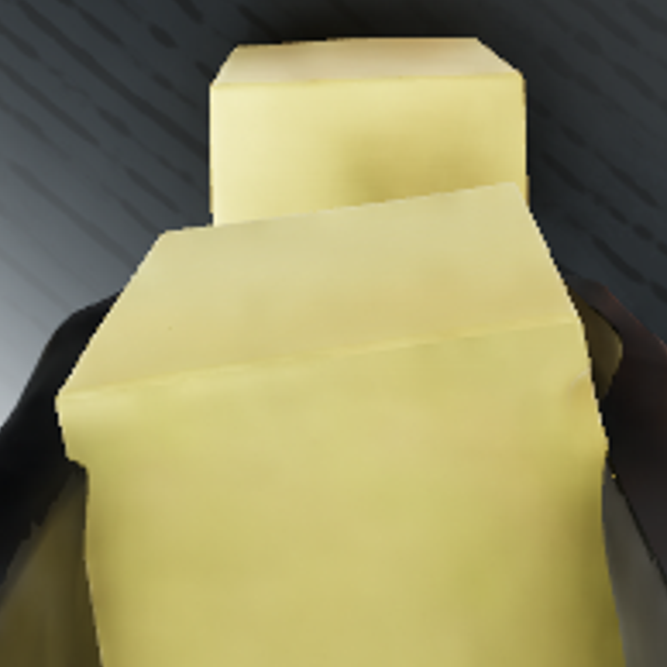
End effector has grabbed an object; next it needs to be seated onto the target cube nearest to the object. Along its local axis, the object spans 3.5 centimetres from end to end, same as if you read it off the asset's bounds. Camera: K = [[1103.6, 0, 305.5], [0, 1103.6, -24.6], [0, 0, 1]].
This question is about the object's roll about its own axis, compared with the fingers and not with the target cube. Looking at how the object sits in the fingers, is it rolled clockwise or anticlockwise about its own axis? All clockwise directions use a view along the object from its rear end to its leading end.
anticlockwise

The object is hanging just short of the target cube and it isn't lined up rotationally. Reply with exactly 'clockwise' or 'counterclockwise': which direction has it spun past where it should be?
counterclockwise

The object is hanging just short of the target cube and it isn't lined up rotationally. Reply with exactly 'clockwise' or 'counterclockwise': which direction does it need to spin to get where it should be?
clockwise

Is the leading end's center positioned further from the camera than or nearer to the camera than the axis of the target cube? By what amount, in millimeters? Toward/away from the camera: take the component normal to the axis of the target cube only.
further, 8.4 mm

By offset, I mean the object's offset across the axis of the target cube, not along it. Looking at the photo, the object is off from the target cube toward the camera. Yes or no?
No

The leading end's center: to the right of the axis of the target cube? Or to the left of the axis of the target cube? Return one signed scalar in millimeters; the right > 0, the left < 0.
-0.8

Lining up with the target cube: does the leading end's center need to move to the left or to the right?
right

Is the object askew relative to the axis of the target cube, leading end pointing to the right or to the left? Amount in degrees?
right, 1°
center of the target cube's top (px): (369, 235)
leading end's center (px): (369, 378)
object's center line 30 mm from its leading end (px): (366, 575)
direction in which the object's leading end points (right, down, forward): [0.06, -0.07, 1.00]
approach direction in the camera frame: [0.04, -0.07, 1.00]
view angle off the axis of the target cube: 17°
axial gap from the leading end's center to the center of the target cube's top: 16.9 mm
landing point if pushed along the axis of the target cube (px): (366, 311)
